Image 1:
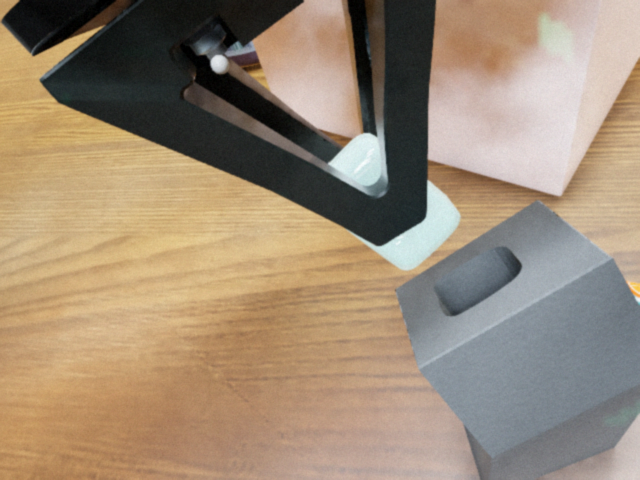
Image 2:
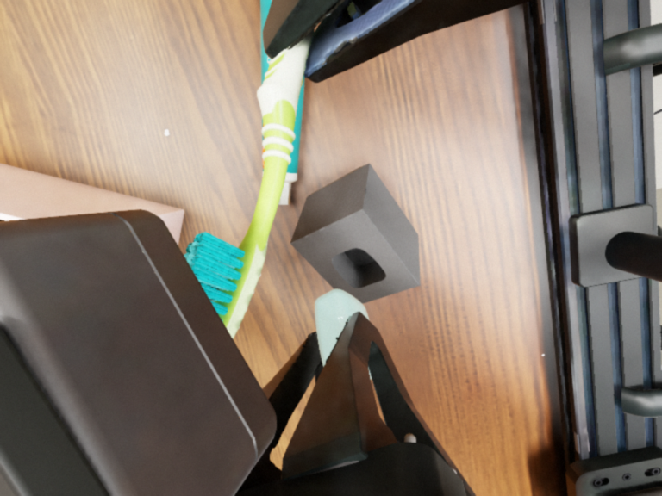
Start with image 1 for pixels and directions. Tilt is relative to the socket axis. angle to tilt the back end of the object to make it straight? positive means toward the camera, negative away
-11.0°

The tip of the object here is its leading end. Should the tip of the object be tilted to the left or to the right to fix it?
The tip should be tilted to the left.

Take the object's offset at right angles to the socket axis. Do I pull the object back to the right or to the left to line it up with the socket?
right

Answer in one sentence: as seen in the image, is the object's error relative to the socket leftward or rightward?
Its error is leftward.

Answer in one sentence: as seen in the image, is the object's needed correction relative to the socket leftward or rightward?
Its needed correction is rightward.

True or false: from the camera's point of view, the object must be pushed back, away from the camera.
False

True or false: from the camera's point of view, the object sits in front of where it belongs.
False
